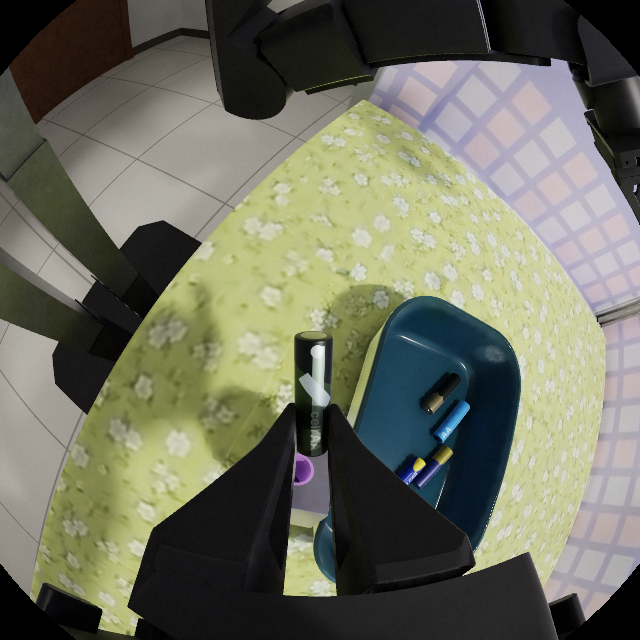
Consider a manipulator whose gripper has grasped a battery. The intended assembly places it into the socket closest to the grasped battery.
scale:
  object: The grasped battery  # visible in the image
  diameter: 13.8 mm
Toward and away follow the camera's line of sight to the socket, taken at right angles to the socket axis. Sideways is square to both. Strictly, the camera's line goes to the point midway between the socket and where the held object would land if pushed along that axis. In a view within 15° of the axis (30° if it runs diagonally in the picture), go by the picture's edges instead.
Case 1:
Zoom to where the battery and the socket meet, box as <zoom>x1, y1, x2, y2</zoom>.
<zoom>170, 300, 420, 550</zoom>
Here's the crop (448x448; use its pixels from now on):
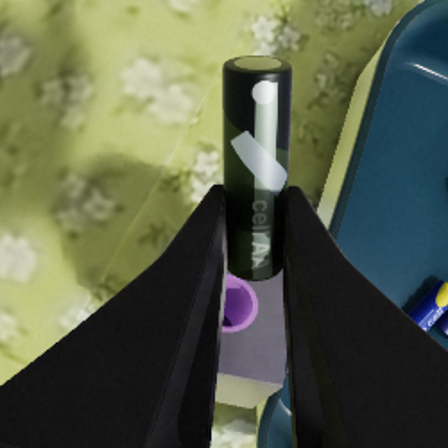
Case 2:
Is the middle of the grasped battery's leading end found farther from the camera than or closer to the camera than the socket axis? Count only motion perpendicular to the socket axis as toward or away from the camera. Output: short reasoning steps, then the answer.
Leading end at (254, 268), socket at (226, 302)
Gap along the axis ≈ 36.1 mm
Pushed straight in, it lands at (224, 319)
Its miss has a component of 15.3 px closer to the camera
Scale that way ≈ 2.96 px/mm
Offset = 15.3 / 2.96 = 5.2 mm
Final answer: Closer
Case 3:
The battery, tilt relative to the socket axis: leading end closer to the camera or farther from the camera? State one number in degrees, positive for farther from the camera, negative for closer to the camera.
-18
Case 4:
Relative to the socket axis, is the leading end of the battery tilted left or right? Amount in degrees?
21° right
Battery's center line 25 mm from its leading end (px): (255, 177)
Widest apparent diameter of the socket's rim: 54 px
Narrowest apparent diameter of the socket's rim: 47 px
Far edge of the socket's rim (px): (237, 282)
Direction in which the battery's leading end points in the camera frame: [-0.02, 0.98, 0.21]
